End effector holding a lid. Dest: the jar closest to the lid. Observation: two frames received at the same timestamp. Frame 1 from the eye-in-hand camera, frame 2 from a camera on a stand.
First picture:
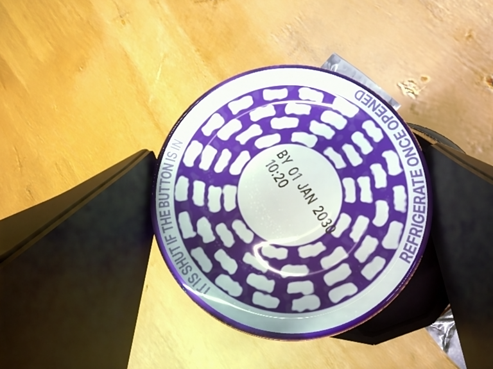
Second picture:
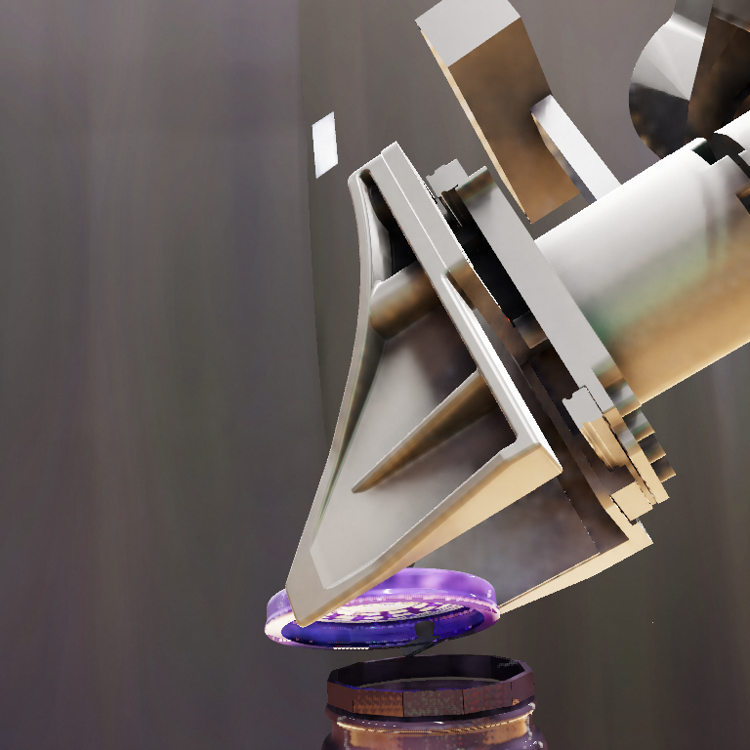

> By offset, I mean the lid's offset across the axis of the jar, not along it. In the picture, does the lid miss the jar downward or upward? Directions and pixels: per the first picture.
It misses upward in the picture.

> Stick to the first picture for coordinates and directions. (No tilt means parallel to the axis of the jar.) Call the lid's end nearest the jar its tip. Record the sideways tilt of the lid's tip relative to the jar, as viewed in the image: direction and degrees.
Left, 16°

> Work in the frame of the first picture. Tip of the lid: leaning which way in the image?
Left

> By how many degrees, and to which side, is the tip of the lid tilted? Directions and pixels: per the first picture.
16° to the left

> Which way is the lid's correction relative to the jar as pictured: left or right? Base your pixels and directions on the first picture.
Right

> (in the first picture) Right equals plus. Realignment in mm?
13.9 mm

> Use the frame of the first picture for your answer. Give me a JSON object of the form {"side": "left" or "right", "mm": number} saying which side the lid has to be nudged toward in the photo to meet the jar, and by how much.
{"side": "right", "mm": 13.9}

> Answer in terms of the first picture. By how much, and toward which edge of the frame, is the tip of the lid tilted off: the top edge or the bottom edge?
9° toward the bottom edge

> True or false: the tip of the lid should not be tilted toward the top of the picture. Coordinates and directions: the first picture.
False

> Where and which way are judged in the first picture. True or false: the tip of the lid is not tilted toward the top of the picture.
True
